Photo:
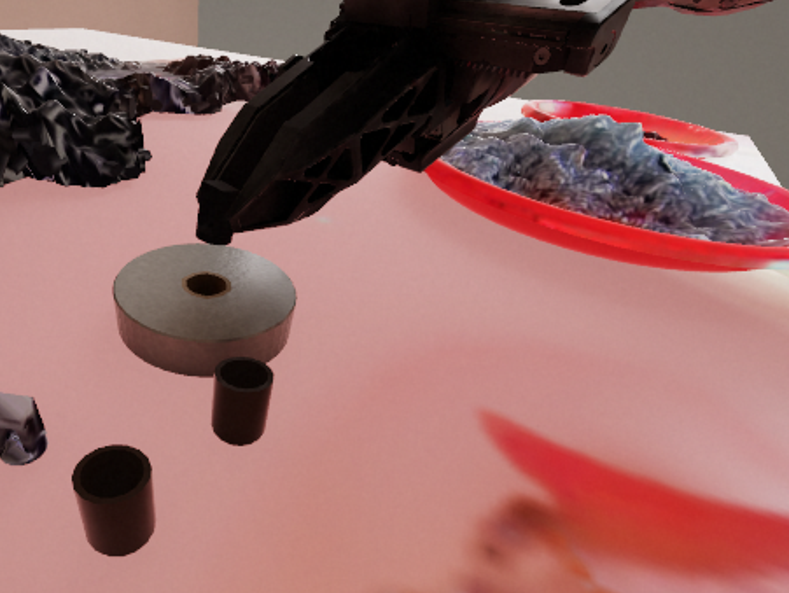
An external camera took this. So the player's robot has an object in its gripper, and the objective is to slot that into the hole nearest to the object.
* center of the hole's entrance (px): (206, 284)
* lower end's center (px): (213, 239)
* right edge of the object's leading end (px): (231, 242)
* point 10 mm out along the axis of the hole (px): (207, 256)
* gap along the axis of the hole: 15.2 mm
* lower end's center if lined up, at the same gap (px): (207, 241)
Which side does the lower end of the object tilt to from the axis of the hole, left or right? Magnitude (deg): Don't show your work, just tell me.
left, 6°
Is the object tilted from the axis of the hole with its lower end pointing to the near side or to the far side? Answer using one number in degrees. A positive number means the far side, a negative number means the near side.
-6
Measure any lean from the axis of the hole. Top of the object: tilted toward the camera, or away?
Away
